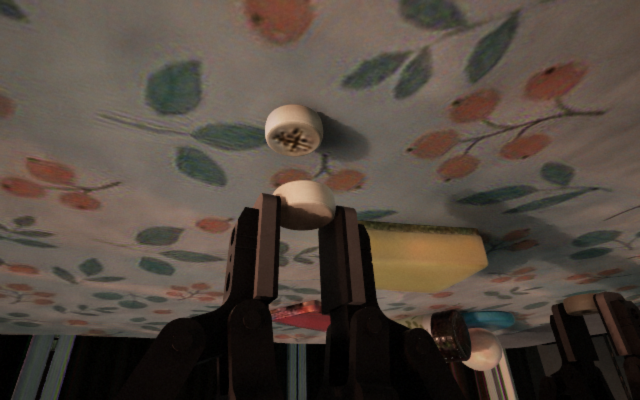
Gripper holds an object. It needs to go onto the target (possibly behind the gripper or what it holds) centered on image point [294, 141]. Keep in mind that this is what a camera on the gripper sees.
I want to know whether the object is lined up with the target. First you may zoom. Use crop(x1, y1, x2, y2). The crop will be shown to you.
crop(240, 90, 390, 240)
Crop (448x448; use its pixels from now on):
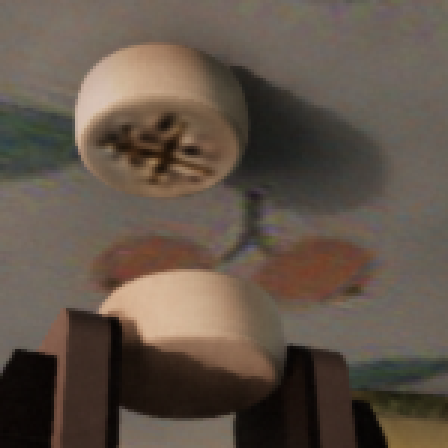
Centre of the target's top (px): (161, 152)
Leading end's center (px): (188, 314)
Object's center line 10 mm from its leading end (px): (190, 382)
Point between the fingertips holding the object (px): (183, 408)
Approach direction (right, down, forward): [-0.03, -0.87, 0.49]
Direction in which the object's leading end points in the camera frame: [-0.05, -0.87, 0.50]
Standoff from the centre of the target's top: 25.7 mm
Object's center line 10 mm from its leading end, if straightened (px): (188, 382)
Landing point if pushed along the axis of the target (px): (186, 159)
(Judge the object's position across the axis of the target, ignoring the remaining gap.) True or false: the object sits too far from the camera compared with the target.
True
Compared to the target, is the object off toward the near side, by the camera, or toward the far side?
Toward the far side, 1.7 mm.
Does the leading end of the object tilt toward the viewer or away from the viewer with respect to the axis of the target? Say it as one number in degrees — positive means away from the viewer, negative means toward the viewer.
1
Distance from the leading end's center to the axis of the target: 3.8 mm
